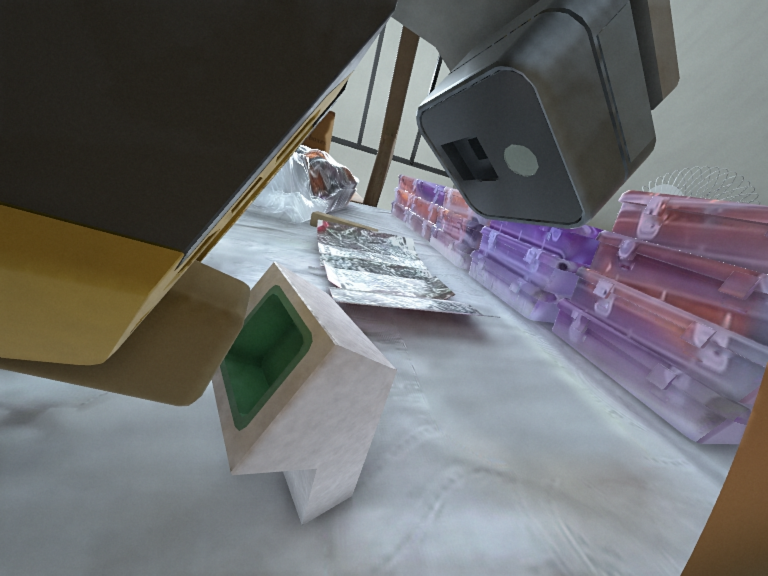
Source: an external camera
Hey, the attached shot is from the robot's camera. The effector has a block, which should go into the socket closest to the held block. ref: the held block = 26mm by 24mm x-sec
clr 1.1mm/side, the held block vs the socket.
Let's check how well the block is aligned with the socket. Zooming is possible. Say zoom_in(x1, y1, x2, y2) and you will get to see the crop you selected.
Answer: zoom_in(100, 230, 340, 470)
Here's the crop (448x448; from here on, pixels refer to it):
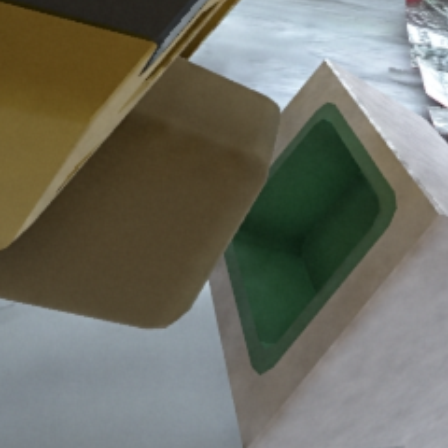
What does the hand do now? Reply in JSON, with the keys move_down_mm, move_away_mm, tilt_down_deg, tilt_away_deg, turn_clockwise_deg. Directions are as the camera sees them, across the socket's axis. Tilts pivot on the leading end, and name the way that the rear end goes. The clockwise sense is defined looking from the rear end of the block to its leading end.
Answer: {"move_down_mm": -0.3, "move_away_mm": 3.7, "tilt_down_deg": 1, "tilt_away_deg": -21, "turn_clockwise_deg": 0}
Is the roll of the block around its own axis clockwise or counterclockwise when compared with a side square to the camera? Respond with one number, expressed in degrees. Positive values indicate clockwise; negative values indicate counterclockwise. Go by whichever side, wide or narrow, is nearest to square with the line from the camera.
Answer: 29
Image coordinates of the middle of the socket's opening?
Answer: (298, 220)
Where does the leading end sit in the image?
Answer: (240, 204)
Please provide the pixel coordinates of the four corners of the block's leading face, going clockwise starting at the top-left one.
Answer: (288, 104), (274, 174), (176, 338), (215, 226)
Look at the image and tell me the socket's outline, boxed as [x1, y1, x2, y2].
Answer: [228, 112, 386, 358]
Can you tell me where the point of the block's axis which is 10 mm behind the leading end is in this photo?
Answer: (157, 176)
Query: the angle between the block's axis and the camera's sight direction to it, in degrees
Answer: 84°
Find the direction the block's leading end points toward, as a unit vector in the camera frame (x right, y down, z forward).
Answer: [0.76, 0.44, 0.47]
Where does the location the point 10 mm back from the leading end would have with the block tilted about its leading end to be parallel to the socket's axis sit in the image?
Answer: (161, 180)
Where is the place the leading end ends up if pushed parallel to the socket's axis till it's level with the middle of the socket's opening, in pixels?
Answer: (310, 226)
